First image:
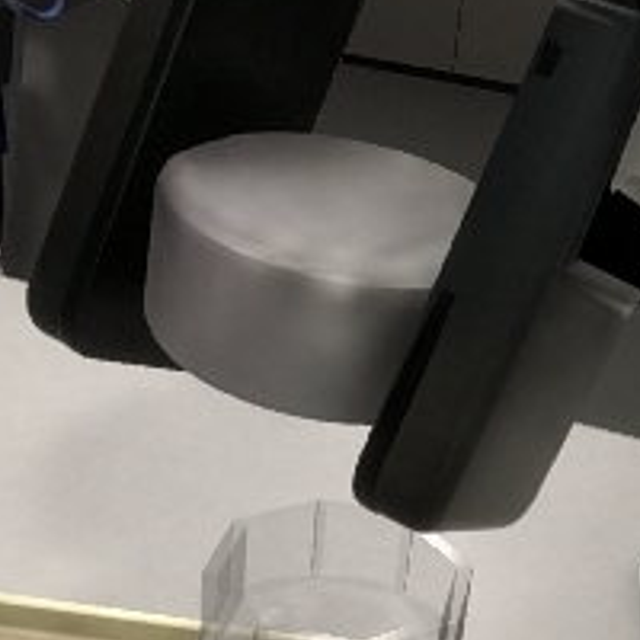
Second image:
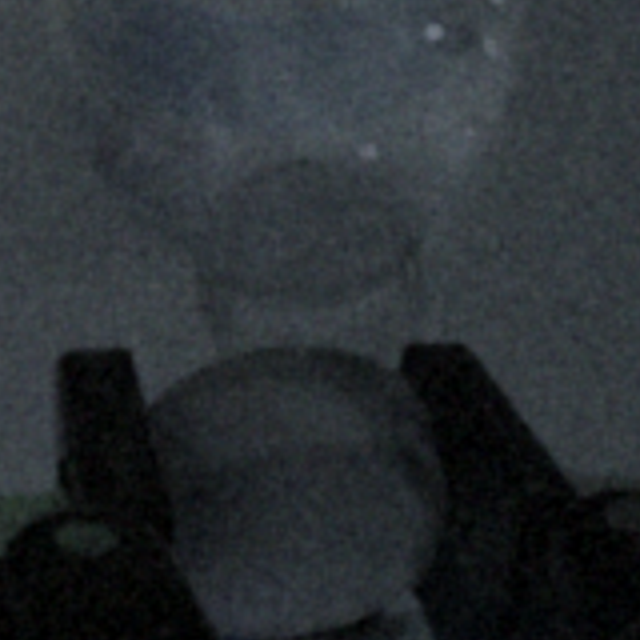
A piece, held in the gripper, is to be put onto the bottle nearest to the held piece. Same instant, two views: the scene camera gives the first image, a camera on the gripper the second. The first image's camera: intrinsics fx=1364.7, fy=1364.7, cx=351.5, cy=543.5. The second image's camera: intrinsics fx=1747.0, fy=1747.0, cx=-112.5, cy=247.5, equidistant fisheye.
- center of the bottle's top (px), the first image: [340, 569]
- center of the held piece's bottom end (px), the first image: [322, 335]
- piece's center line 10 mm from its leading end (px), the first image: [343, 223]
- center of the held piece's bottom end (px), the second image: [275, 449]
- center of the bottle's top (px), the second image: [312, 309]
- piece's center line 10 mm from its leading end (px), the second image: [290, 533]
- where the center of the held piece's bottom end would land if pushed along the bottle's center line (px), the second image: [268, 297]
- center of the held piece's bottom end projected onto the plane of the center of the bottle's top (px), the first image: [306, 543]

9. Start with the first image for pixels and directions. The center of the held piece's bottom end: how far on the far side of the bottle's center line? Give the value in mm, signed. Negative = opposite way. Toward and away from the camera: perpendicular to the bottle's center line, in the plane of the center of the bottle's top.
+3.8

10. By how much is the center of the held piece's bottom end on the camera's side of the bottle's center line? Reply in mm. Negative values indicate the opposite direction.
-3.8

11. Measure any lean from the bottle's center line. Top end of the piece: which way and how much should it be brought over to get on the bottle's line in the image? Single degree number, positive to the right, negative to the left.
-6°

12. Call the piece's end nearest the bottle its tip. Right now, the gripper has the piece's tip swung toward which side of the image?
Left

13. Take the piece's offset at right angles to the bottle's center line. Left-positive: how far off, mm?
3.2 mm

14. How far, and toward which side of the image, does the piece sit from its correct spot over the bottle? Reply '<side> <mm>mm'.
left 3.2mm

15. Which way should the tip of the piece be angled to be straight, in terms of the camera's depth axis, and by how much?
Toward the camera, 3°

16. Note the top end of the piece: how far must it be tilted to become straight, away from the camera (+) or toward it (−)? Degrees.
3°
